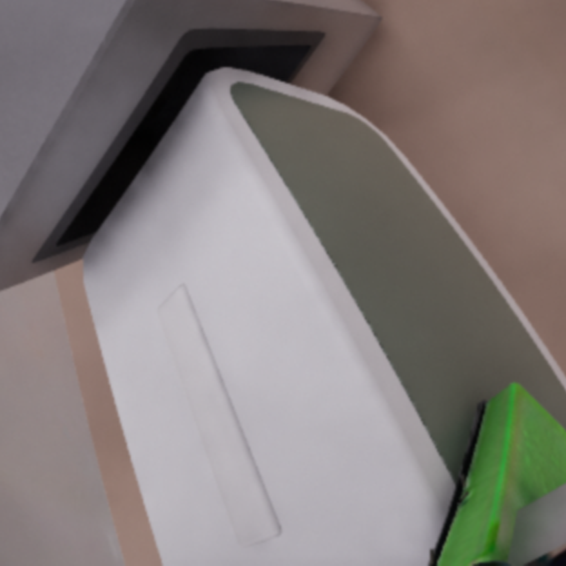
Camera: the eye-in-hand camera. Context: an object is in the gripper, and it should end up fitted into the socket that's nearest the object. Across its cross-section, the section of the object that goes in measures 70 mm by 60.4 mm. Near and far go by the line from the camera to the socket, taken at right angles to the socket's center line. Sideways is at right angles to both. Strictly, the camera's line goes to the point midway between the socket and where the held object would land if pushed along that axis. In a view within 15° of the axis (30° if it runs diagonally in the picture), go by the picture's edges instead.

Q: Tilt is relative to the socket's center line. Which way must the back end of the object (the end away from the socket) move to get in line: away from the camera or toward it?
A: Away from the camera
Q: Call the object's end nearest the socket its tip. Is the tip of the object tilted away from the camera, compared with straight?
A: Yes
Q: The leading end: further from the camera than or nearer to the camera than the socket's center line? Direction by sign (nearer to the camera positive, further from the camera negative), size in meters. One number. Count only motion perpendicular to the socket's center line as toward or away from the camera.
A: -0.0027
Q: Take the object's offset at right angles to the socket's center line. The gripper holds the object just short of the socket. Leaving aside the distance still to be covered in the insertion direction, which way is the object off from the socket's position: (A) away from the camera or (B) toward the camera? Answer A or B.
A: A
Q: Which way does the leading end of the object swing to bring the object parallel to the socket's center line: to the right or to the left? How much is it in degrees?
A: 13 deg left
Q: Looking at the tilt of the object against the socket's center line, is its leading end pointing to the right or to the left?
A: right
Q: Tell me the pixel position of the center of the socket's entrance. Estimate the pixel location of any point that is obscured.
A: x=199, y=138
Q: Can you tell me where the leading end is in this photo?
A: x=224, y=164
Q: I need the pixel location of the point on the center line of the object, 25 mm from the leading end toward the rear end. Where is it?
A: x=261, y=234
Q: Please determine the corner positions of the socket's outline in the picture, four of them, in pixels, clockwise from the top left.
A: x=189, y=48, x=313, y=44, x=203, y=188, x=52, y=248
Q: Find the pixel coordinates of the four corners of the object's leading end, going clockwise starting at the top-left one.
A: x=223, y=60, x=338, y=97, x=223, y=237, x=108, y=226
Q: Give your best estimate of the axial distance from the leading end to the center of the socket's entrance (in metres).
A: 0.0098
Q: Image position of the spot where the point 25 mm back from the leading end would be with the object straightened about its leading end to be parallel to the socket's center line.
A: x=287, y=228
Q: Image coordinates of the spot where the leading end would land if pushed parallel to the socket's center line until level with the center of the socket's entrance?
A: x=201, y=140
